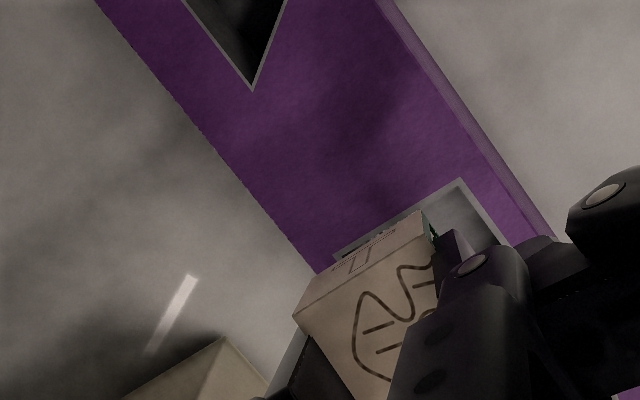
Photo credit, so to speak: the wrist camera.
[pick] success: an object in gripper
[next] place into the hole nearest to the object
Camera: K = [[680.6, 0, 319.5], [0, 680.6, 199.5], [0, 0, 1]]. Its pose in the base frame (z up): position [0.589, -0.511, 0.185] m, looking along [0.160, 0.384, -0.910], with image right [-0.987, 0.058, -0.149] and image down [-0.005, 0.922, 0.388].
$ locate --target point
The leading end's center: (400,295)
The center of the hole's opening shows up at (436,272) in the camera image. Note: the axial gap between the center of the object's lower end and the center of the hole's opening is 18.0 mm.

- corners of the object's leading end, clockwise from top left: (312,277), (421,207), (492,313), (381,378)
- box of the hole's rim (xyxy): [341, 184, 534, 350]
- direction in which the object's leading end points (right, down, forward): [0.14, -0.15, 0.98]
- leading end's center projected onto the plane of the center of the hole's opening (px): (403,258)
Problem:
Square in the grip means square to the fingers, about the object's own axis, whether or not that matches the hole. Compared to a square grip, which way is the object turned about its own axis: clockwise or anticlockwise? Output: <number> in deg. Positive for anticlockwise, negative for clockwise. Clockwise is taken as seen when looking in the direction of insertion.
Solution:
-0.7
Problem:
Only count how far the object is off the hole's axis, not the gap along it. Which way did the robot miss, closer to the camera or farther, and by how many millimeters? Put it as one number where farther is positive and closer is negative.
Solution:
-3.6 mm
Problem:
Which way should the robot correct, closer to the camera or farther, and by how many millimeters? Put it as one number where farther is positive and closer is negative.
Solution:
+3.6 mm
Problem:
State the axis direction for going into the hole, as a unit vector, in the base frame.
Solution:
[0.00, 0.00, -1.00]
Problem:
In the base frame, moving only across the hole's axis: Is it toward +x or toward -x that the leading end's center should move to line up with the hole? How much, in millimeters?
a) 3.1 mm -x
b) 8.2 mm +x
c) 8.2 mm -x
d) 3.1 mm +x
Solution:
c
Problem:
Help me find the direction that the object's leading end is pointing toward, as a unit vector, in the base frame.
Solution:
[0.02, 0.25, -0.97]
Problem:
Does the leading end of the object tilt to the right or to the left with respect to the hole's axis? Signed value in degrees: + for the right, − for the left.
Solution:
-0.8
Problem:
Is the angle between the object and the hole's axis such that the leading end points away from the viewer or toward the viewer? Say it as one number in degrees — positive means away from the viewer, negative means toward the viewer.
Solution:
+14.4
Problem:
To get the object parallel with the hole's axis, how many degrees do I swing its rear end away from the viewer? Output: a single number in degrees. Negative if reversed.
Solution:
+14.4
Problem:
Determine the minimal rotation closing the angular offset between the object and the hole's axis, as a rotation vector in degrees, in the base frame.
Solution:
[-14, 1, 0]
